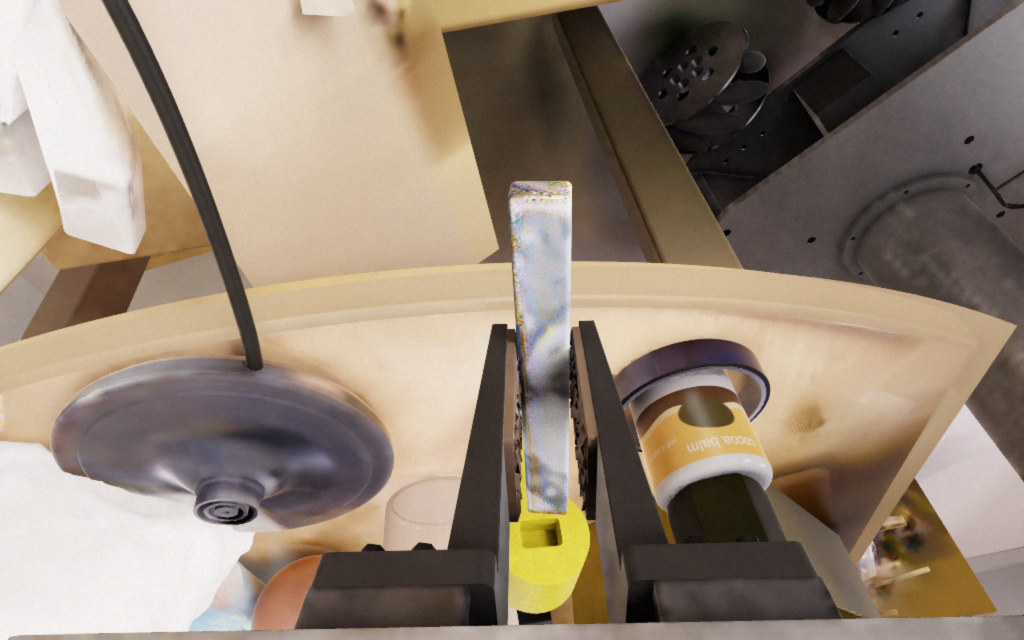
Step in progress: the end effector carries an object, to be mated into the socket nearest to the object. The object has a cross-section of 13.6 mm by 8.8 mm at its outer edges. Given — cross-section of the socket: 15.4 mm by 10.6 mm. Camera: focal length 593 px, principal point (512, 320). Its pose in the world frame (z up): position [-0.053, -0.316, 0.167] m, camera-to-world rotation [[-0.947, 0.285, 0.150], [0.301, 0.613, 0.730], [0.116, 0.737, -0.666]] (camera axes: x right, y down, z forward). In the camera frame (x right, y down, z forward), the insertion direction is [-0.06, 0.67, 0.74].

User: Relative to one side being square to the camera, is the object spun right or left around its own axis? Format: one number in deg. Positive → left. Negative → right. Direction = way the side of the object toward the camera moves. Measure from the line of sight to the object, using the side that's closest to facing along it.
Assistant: 4
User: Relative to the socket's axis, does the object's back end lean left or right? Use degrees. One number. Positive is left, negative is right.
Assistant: 8
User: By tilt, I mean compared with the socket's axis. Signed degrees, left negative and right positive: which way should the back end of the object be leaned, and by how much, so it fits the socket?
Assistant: +8°
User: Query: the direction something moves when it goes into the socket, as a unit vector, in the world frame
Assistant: [0.36, 0.93, 0.00]
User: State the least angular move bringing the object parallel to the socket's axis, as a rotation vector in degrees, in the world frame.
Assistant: [-8, 3, -5]
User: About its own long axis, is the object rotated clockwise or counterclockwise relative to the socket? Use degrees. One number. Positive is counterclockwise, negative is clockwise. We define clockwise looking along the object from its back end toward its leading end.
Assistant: -12
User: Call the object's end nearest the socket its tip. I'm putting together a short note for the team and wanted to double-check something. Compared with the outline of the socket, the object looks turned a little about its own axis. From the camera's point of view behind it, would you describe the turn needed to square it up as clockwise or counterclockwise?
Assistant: Counterclockwise
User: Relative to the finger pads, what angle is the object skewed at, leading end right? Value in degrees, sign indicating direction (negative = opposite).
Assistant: 0
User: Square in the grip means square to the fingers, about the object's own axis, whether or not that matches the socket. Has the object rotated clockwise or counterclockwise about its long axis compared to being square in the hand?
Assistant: Clockwise
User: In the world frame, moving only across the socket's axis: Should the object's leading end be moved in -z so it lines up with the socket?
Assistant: Yes
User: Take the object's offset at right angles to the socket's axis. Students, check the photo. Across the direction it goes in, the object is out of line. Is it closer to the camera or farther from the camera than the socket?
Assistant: Closer
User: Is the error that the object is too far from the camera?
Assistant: No
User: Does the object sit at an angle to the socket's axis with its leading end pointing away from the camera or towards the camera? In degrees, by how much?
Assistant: Towards, 6°
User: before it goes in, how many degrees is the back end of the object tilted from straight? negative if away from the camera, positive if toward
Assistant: -6°
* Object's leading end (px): (548, 503)
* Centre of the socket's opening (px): (541, 533)
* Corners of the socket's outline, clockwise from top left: (519, 521), (558, 517), (563, 545), (522, 548)
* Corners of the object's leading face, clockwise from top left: (529, 491), (568, 494), (567, 516), (527, 514)
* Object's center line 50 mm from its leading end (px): (545, 404)
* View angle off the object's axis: 33°
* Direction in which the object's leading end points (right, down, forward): [0.05, 0.77, 0.63]
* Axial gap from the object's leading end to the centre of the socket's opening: 28 mm
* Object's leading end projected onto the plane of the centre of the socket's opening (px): (540, 536)
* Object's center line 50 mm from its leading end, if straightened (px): (566, 424)
